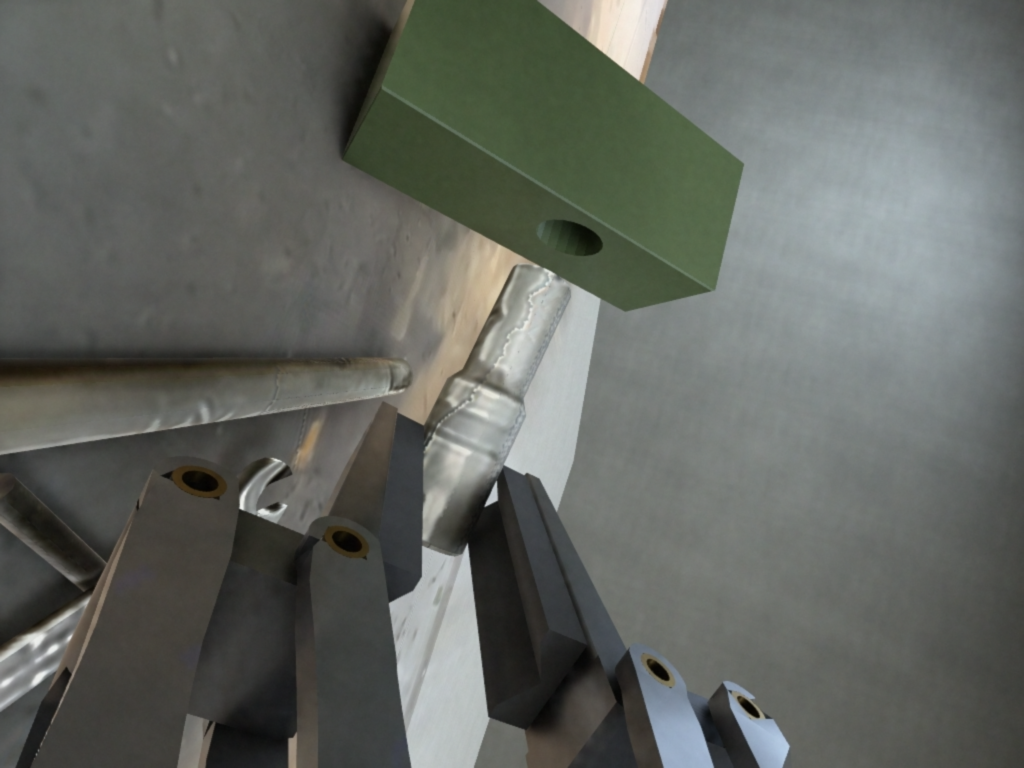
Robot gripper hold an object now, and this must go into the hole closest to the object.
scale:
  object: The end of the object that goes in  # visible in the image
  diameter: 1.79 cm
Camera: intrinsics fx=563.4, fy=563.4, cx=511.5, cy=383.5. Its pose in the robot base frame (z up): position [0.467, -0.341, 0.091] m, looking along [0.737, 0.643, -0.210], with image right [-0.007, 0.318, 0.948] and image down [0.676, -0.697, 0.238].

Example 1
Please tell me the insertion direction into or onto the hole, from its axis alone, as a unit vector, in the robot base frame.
[-0.49, 0.87, 0.00]
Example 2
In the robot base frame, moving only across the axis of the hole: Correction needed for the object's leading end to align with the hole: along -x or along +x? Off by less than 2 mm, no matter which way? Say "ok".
ok
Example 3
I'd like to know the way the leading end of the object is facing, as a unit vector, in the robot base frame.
[-0.47, 0.87, 0.15]
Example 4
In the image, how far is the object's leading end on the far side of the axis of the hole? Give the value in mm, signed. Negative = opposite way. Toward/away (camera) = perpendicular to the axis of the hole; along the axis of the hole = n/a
0
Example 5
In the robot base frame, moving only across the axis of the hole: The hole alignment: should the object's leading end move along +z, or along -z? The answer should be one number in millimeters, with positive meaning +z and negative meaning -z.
+4
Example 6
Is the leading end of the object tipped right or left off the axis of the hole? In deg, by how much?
Right, 8.4°
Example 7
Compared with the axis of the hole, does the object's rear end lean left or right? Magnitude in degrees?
Left, 8.4°
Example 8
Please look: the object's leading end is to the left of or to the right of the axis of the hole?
Left
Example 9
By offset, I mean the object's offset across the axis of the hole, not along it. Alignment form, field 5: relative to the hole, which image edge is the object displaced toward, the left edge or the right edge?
Left edge
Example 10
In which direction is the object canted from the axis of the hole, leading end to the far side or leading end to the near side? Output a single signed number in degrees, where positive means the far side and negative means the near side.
-0.9
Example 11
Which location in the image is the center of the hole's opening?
[569, 238]
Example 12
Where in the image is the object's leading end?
[542, 280]
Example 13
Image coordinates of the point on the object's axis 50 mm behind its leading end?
[463, 446]
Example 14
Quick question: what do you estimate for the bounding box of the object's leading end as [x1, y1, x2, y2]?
[512, 262, 572, 297]
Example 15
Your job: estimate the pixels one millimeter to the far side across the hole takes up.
1.7
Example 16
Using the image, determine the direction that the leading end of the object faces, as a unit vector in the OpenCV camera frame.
[0.42, -0.89, 0.18]
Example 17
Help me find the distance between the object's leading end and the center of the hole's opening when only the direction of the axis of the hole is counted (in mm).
14 mm
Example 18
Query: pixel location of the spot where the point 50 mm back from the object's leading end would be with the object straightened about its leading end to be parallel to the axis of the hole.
[489, 456]
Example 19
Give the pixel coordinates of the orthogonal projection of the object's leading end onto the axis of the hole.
[555, 285]
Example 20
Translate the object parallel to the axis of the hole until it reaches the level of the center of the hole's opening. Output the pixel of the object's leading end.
[556, 234]
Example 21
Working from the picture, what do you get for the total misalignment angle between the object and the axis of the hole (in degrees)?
8.5°
